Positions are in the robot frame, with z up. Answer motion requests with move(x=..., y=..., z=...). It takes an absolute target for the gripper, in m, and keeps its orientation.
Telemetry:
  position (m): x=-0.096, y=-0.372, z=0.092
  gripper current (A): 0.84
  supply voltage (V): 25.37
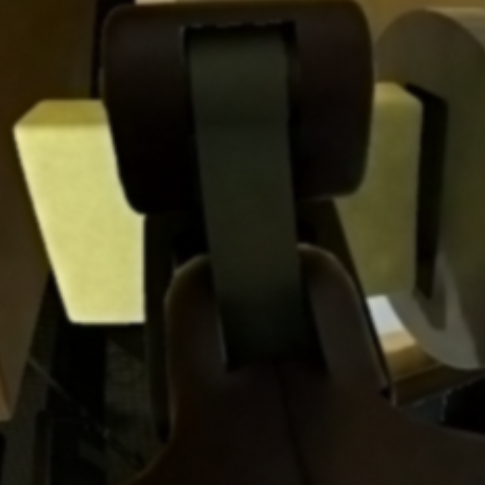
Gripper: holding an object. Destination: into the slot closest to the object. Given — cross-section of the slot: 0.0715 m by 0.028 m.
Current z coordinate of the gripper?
0.092
